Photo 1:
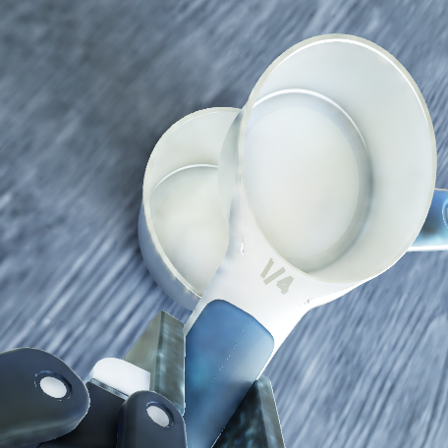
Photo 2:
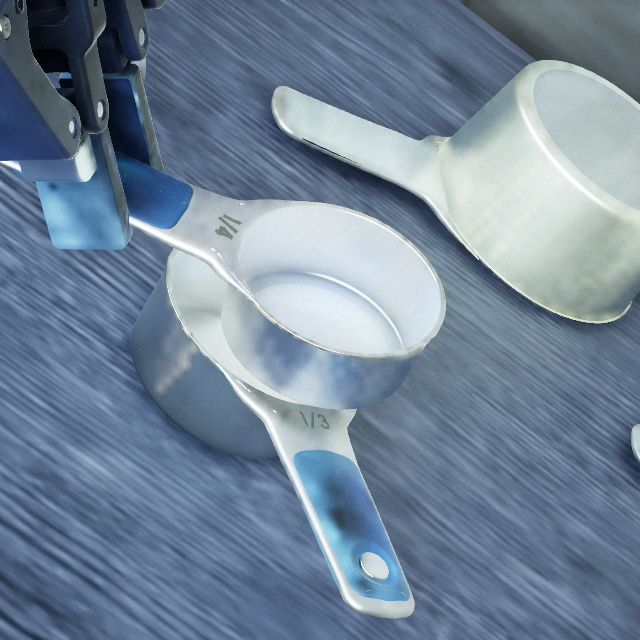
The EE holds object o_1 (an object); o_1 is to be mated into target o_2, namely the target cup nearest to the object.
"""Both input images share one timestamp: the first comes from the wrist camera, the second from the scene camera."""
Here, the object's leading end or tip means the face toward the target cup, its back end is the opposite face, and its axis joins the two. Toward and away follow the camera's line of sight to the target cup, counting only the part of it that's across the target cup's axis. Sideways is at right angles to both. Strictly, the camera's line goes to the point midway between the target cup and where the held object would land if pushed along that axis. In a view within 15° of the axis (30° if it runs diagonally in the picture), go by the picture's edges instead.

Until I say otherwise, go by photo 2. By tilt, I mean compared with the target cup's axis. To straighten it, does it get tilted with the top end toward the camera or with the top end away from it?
Top away
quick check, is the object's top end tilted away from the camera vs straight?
no
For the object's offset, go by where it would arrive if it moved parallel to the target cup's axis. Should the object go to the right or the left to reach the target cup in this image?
The left
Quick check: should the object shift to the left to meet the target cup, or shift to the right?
It should shift to the left.
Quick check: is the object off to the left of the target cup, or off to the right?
It's off to the right.
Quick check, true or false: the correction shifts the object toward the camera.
False
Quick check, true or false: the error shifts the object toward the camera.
True
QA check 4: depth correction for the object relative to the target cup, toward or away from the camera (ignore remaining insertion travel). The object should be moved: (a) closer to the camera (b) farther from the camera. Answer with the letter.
b
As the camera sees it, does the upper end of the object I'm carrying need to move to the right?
Yes
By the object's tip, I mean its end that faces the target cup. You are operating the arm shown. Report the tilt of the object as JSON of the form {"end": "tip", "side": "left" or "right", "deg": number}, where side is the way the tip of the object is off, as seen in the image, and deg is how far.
{"end": "tip", "side": "right", "deg": 12}
